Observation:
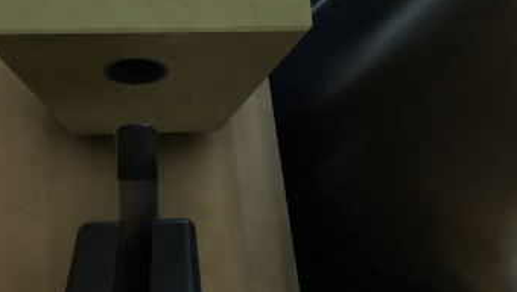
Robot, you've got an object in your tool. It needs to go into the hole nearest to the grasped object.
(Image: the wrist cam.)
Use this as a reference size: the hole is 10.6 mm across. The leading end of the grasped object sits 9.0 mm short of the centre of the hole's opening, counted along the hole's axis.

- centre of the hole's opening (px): [136, 72]
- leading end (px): [135, 125]
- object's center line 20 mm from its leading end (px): [139, 229]
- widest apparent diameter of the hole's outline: 59 px
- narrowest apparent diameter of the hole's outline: 24 px
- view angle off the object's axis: 83.0°
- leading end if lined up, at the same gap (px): [137, 120]
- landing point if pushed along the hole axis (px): [134, 79]

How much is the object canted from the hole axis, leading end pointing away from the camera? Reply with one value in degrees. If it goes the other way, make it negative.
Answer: -7.9

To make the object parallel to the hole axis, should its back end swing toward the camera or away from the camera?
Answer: toward

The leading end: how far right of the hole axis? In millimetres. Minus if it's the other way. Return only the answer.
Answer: -0.4

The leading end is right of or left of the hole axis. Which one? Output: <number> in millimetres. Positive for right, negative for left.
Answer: -0.4

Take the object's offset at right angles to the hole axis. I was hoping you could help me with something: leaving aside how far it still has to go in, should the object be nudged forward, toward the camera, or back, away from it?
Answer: forward

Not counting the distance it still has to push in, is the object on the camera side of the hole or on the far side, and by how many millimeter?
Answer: On the far side, 3.2 mm.
